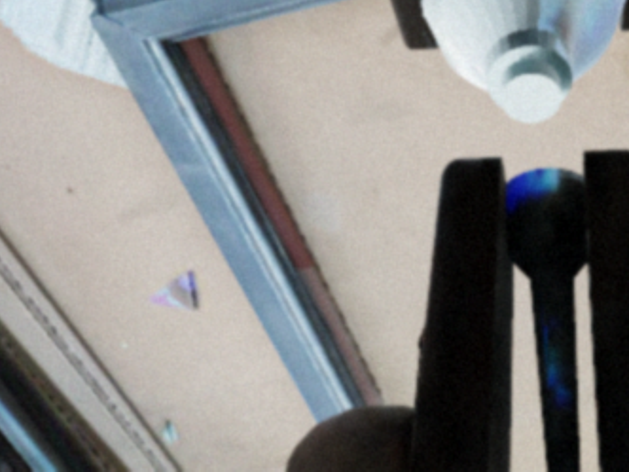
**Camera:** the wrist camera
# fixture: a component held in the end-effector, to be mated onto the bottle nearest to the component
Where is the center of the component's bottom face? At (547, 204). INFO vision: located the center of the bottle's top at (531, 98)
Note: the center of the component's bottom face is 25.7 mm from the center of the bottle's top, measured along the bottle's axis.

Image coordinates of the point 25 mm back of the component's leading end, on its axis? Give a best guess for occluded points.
(562, 416)
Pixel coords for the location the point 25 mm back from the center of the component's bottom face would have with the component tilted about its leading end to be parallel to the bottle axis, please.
(563, 395)
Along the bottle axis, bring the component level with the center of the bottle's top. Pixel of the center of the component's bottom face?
(536, 77)
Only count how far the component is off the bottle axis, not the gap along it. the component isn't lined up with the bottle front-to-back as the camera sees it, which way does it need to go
back, away from the camera
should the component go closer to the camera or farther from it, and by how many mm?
farther from the camera, 3.8 mm
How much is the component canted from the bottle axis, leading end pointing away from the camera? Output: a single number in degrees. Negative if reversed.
-8
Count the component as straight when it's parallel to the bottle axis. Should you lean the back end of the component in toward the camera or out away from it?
toward
